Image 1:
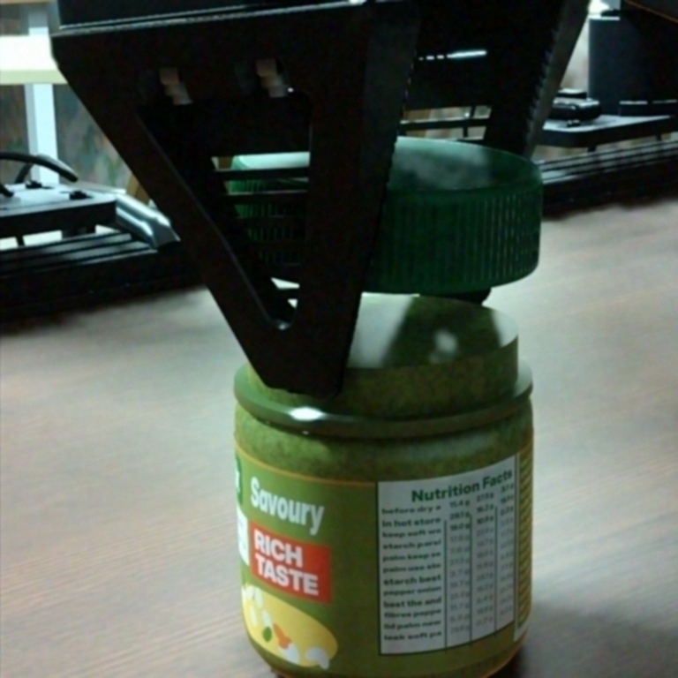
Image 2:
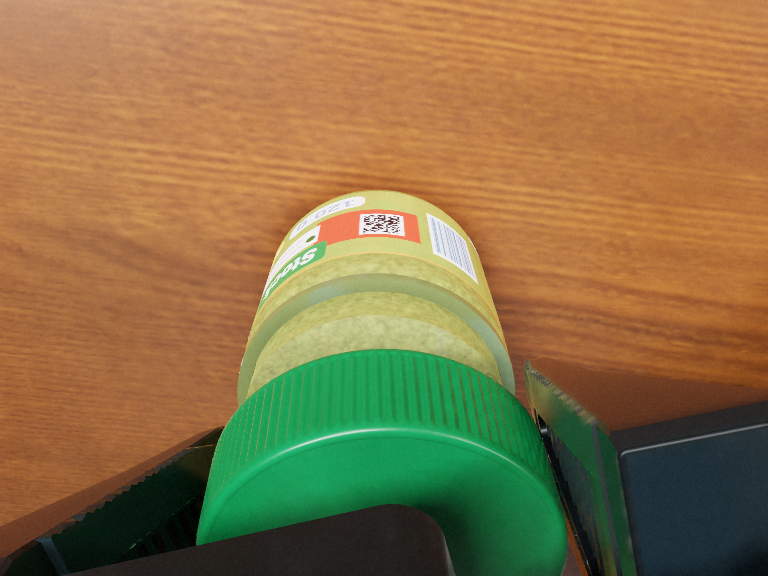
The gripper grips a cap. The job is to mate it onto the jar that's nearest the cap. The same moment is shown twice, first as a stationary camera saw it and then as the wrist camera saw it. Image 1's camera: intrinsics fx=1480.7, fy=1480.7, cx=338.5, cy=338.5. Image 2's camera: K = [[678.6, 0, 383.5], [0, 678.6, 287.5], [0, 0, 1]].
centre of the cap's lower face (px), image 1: [383, 254]
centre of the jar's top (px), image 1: [382, 326]
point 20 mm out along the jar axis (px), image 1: [380, 235]
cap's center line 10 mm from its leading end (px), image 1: [385, 208]
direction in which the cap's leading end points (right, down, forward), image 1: [-0.03, 0.96, 0.29]
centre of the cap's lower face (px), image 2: [380, 482]
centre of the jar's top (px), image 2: [376, 432]
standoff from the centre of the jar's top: 1.6 cm
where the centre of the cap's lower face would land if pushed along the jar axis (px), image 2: [379, 432]
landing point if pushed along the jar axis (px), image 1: [384, 326]

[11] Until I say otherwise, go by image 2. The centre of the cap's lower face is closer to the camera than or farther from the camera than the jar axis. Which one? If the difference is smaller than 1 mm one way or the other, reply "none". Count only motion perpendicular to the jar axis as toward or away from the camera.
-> none

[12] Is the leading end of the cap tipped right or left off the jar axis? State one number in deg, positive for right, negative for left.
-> -1

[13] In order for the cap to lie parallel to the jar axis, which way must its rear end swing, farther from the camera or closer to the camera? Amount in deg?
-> closer, 4 degrees

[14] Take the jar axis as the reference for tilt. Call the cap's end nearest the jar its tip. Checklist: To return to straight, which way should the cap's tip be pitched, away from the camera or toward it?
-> The tip should be pitched 4° away from the camera.

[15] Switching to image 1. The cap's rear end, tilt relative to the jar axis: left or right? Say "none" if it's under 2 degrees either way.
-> right

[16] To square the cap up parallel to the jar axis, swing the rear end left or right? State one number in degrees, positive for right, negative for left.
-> -3

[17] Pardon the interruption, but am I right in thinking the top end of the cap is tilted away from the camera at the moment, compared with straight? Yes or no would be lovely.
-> No

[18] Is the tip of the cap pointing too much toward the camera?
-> No
